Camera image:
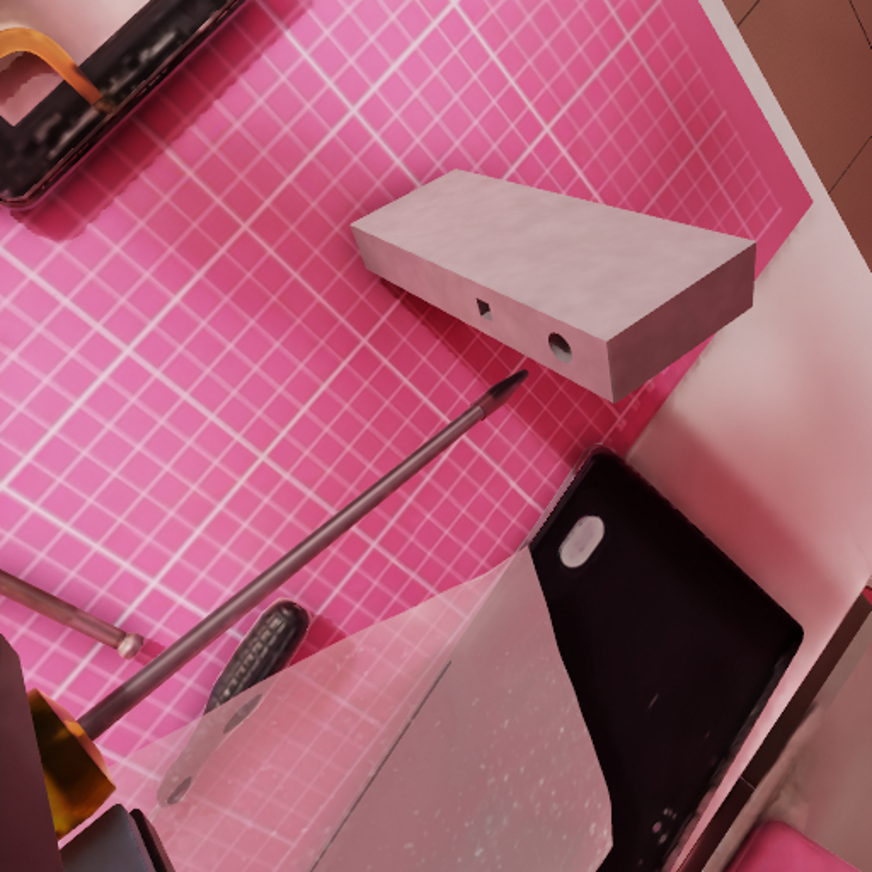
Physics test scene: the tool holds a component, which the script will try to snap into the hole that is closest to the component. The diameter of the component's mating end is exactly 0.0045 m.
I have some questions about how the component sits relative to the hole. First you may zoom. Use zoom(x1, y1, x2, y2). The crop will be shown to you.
zoom(420, 280, 640, 500)
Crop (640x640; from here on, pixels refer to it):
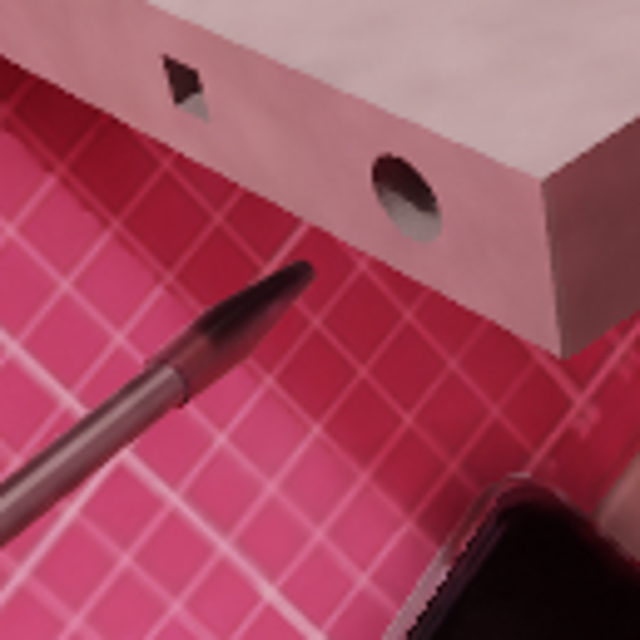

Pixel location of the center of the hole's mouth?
(406, 199)

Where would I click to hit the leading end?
(304, 271)

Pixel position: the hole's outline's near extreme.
(428, 184)

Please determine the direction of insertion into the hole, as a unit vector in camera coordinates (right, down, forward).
[0.80, -0.53, 0.27]

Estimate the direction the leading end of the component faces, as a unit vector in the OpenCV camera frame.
[0.63, -0.51, 0.58]

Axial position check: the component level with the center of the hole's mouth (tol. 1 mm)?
no

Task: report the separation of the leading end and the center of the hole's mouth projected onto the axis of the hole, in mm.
9.8 mm

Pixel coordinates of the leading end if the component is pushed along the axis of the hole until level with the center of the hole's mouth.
(407, 203)

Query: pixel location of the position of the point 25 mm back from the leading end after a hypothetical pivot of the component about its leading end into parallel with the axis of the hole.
(20, 455)

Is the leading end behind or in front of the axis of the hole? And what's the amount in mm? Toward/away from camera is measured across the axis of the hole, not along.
behind, 0.2 mm

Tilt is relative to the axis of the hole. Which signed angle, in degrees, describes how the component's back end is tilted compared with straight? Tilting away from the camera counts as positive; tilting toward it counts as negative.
-20.0°

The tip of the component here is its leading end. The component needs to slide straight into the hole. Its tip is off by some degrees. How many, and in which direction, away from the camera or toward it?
20.0 degrees, away from the camera.
